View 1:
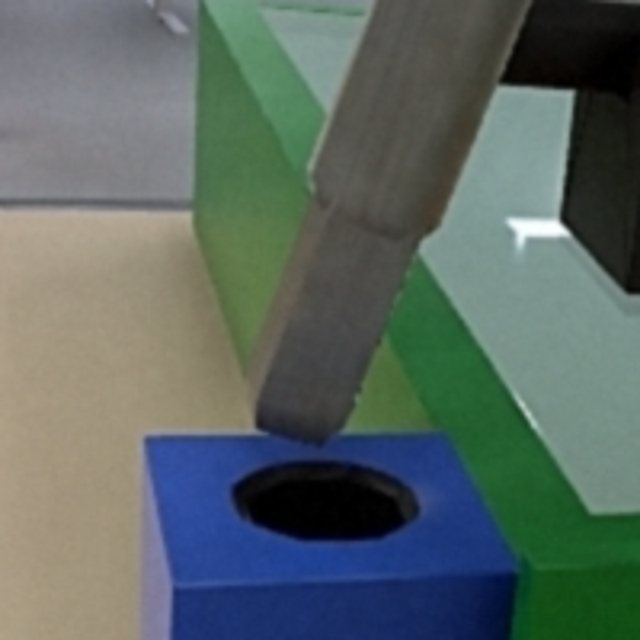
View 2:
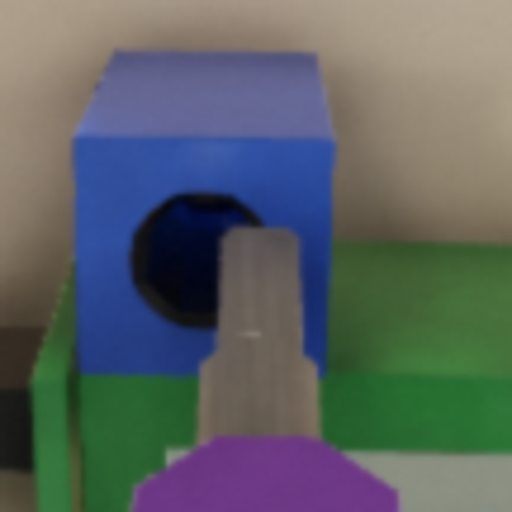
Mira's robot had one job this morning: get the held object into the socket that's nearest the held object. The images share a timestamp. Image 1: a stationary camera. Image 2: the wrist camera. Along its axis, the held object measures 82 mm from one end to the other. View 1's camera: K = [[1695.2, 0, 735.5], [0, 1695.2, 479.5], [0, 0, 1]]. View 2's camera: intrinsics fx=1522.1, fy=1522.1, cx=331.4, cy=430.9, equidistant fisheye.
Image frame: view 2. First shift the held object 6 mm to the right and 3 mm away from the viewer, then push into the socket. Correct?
Not yet. That move goes the wrong way. Swing the held object's back end 17° toward the viewer, pivoting on its leading end. Move the held object 6 mm to the left and 3 mm away from the viewer. Then push it straight in.
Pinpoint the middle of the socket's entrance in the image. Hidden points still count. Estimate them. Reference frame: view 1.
[326, 499]
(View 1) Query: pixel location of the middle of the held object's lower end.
[284, 426]
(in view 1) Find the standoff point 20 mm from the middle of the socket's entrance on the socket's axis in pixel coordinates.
[341, 280]
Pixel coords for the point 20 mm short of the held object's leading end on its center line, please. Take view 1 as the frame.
[365, 219]
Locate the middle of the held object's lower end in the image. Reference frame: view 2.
[259, 249]
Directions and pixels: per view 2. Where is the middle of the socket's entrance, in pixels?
[202, 261]
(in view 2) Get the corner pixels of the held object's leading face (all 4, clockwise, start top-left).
[227, 221], [294, 223], [291, 276], [226, 275]
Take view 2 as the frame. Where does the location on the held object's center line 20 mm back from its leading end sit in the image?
[258, 370]
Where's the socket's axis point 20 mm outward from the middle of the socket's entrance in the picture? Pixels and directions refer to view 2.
[195, 328]
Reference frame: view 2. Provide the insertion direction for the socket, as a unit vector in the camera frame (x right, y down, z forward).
[-0.05, -0.43, 0.90]
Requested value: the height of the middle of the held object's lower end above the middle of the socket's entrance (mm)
4
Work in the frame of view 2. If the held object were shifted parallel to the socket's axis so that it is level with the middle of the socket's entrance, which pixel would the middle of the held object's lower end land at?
[259, 237]
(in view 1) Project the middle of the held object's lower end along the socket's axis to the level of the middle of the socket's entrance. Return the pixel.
[281, 469]
